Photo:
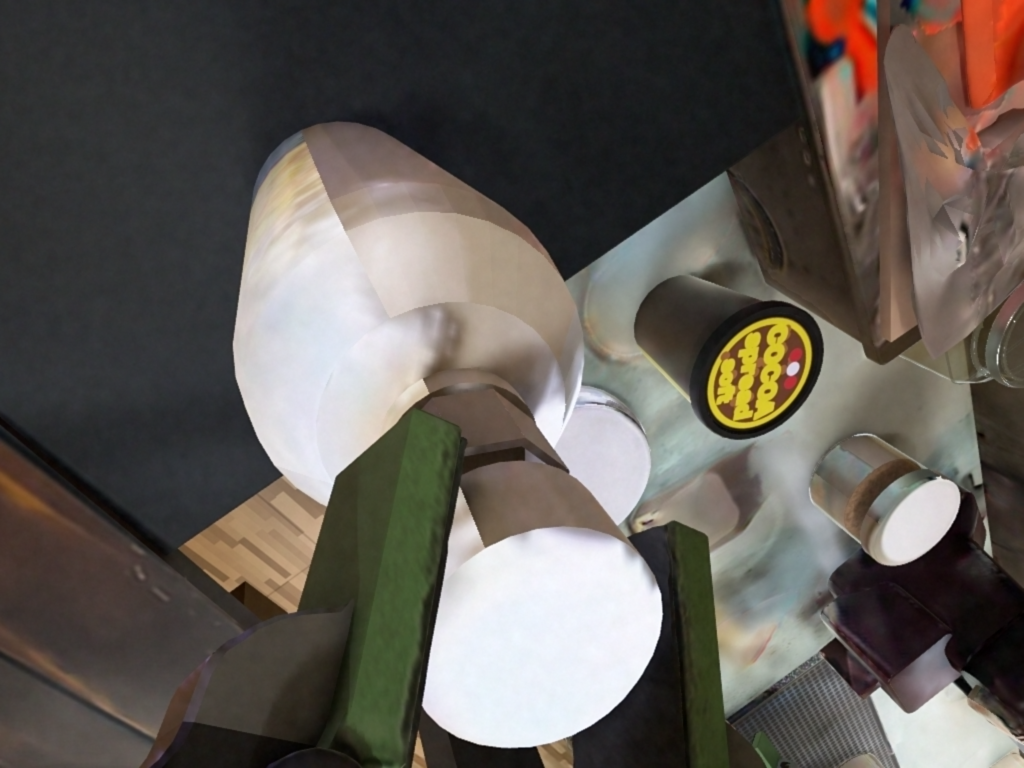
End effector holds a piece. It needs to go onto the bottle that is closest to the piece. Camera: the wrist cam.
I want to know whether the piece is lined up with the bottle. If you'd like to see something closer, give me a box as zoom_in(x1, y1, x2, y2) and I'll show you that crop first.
zoom_in(370, 350, 710, 690)
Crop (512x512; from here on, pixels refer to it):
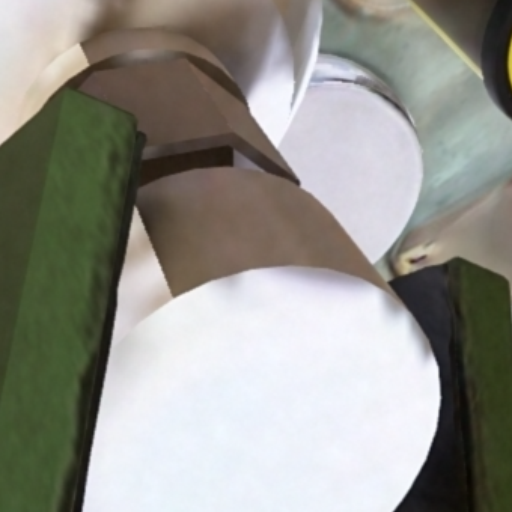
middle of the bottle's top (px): (183,246)
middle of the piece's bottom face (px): (203,316)
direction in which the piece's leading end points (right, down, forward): [-0.26, -0.32, 0.91]
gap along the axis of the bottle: 6 mm
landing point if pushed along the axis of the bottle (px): (185,278)
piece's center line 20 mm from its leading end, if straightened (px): (278,473)
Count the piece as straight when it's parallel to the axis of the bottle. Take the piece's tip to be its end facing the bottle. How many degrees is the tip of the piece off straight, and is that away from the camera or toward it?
8.1°, away from the camera
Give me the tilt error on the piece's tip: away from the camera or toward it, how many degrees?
Away from the camera, 8.1°
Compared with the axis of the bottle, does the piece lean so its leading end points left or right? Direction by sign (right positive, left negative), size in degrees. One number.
0.8
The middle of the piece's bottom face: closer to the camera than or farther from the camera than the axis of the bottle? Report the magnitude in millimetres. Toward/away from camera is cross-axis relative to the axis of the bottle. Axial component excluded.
farther, 4 mm
